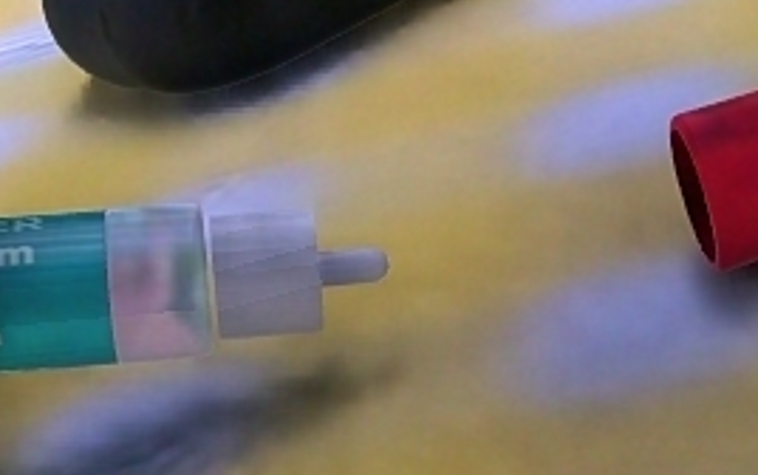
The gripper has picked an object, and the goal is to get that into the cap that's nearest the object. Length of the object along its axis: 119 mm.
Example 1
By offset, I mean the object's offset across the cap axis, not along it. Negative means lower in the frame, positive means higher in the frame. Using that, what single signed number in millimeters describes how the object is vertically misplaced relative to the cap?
+2.9 mm
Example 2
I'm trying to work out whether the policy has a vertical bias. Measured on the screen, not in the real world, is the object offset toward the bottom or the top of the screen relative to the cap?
Top
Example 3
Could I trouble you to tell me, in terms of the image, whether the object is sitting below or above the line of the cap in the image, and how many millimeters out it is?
Above, 2.9 mm
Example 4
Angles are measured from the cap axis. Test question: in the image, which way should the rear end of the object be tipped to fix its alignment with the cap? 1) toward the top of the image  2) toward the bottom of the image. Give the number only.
2
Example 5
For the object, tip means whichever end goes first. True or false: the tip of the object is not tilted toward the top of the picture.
True
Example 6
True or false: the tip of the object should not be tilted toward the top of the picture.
False
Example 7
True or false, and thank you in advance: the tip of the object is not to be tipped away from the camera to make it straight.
True
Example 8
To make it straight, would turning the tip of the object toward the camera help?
Yes
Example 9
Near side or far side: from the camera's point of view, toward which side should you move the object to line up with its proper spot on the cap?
Near side
